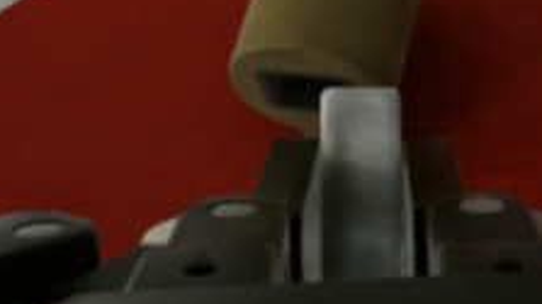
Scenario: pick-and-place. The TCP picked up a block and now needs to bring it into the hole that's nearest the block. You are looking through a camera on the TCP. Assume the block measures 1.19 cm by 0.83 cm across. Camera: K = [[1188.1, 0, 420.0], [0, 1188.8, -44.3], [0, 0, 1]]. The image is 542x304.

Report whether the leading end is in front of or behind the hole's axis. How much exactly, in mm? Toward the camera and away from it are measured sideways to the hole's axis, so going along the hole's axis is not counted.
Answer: in front, 10 mm
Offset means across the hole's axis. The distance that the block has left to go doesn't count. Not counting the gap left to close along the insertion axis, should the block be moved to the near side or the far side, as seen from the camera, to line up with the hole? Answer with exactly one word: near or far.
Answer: far
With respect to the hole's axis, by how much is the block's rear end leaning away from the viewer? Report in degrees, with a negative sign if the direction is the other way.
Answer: +4.7
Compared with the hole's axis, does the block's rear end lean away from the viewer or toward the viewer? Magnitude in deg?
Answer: away, 4.7°
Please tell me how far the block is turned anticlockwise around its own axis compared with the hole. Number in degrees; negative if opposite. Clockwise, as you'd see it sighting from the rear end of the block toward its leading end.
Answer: -11.0
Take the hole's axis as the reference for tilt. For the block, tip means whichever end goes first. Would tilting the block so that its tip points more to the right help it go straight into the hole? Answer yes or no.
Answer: yes
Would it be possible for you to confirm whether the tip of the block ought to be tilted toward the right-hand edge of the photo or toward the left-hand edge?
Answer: It ought to be tilted toward the right-hand edge.
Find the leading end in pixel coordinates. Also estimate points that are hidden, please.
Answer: (360, 95)
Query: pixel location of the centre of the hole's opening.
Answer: (310, 93)
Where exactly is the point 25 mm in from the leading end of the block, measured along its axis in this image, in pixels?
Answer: (361, 256)
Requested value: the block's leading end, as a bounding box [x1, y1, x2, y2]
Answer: [321, 84, 400, 105]
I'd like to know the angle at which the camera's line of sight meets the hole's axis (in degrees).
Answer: 62.1°
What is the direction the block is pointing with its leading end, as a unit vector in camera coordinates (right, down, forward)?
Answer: [-0.03, -0.87, 0.49]
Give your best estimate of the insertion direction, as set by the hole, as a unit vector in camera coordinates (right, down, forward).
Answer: [0.19, -0.79, 0.58]
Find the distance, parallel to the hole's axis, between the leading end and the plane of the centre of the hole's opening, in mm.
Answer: 3 mm
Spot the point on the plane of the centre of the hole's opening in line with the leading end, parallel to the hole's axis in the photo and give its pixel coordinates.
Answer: (365, 76)
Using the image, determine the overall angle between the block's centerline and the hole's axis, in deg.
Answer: 14.2°
